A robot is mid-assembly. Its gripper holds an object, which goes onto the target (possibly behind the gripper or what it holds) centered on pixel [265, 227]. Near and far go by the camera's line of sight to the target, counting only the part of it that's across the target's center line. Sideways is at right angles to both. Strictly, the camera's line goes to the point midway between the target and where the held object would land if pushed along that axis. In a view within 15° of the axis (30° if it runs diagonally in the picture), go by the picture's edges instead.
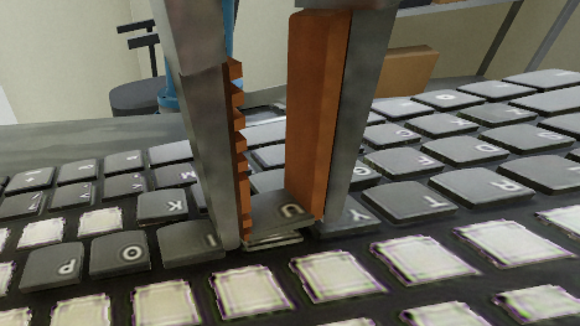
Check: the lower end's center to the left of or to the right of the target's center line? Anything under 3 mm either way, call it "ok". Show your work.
Lower end at (269, 214), target at (265, 227)
Gap along the axis ≈ 3.7 mm
Pushed straight on, it lands at (267, 226)
Its miss has a component of 2.5 px to the right
Scale that way ≈ 4.08 px/mm
Offset = 2.5 / 4.08 = 0.6 mm
So: ok

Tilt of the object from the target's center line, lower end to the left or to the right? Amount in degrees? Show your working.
Lower end at (269, 214)
10 mm back along its center line: (268, 179)
If it were straight, that would be at (274, 178)
The difference has a component of 5.8 px to the left
At about 4.67 px/mm, that's 5.8 / 4.67 = 1.2 mm
Its upper end leans asin(1.2 / 10) = 7° that way, so its lower end points to the right
So: right, 7°

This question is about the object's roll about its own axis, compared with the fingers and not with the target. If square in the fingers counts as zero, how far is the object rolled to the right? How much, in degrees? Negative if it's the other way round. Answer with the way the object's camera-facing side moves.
-1
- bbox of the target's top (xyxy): [231, 208, 304, 248]
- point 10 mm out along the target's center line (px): (270, 193)
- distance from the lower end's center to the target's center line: 0.6 mm
